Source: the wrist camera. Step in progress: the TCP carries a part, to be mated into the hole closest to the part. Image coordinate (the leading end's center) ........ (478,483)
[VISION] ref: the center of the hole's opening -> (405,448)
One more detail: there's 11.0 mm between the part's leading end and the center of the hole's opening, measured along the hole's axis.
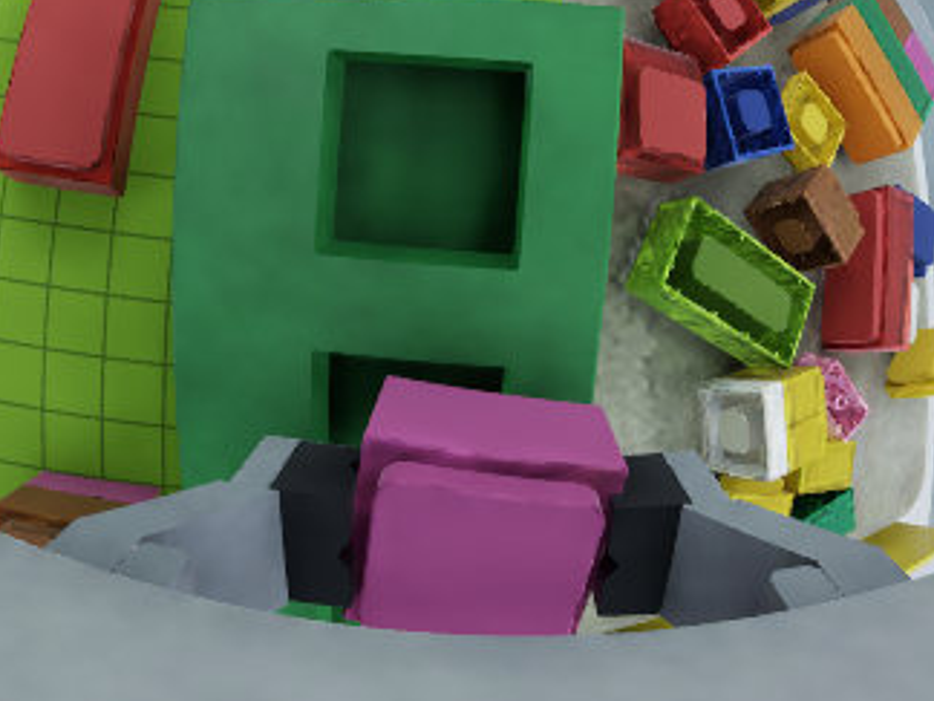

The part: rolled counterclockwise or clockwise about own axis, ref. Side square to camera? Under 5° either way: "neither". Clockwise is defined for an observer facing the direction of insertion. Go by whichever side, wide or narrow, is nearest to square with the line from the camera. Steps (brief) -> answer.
Across its leading end, its midline runs from (374,465) to (580,494)
Square to the camera, that would run from (373,478) to (582,482)
So it's rolled about 8° clockwise
So: Clockwise
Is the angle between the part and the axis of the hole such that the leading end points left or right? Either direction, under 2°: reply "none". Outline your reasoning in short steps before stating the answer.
Leading end at (478,483)
20 mm back along its center line: (476,562)
If it were straight, that would be at (478,559)
The difference has a component of 2.1 px left
At about 8.11 px/mm, that's 2.1 / 8.11 = 0.3 mm
Its rear end leans asin(0.3 / 20) = 1° that way, so its leading end points right
So: none
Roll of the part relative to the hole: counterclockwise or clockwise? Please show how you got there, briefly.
Across its leading end, its midline runs from (374,465) to (580,494)
Matched to the hole, that would run from (373,473) to (582,486)
So it's rolled about 5° clockwise
So: Clockwise
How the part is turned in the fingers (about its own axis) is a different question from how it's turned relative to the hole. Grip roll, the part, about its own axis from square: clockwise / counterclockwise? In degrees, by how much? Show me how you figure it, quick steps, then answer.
Across its leading end, its midline runs from (374,465) to (580,494)
Square in the fingers, that would run from (373,476) to (582,484)
So it's rolled about 7° clockwise
So: Clockwise, 7°
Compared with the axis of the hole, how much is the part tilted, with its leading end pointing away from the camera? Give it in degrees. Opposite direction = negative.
-2
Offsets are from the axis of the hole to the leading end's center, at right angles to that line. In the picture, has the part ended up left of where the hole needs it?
No
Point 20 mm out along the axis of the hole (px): (391,510)
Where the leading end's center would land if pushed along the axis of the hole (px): (477,450)
